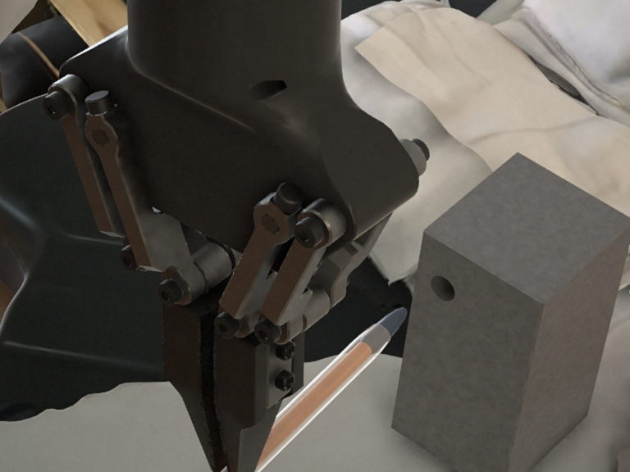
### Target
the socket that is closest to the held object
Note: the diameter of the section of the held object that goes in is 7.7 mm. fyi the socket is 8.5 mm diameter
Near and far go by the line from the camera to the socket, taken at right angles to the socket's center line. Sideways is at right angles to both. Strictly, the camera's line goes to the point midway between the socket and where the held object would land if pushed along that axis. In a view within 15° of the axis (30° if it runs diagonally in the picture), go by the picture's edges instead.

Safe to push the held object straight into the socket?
Not yet. Tilt the held object's rear end 3° up in the image and 4° toward the camera, pivoting on its leading end. Move the held object 2.4 mm down in the image and 2.7 mm away from the camera. Then guide it straight in.
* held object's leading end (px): (405, 309)
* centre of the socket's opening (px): (442, 288)
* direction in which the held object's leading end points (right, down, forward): [0.62, -0.57, 0.54]
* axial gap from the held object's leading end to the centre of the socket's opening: 17.2 mm
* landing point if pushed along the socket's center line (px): (441, 278)
